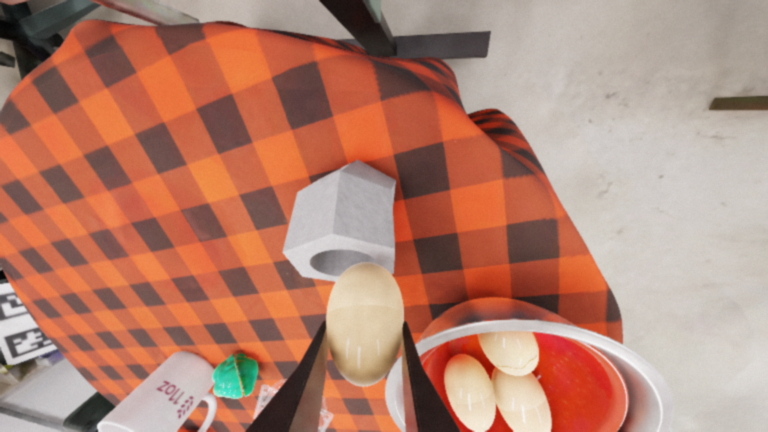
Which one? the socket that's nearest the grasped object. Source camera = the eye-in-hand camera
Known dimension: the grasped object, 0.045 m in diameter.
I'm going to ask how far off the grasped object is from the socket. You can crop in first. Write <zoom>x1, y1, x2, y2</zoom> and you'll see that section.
<zoom>200, 160, 460, 420</zoom>
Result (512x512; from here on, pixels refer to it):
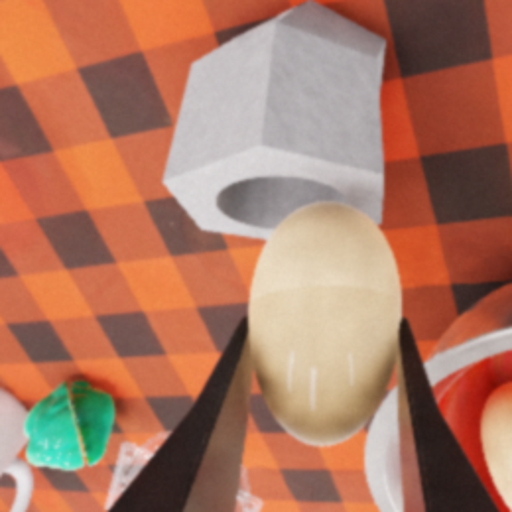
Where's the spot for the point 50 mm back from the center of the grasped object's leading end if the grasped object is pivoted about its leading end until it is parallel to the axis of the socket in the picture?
(325, 377)
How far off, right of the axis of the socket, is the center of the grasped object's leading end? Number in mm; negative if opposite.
15.4
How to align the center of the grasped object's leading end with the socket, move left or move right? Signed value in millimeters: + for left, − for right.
15.4
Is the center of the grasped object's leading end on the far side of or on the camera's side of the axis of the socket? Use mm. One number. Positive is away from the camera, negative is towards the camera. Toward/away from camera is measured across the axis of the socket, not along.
-9.6
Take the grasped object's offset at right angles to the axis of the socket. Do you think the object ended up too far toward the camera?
Yes
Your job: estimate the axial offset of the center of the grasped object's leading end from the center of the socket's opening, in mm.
3.8 mm
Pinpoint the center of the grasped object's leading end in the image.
(328, 206)
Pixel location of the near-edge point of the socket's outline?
(281, 176)
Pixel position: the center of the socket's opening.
(283, 206)
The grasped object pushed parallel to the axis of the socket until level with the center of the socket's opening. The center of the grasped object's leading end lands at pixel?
(328, 195)
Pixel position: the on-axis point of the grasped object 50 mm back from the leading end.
(324, 377)
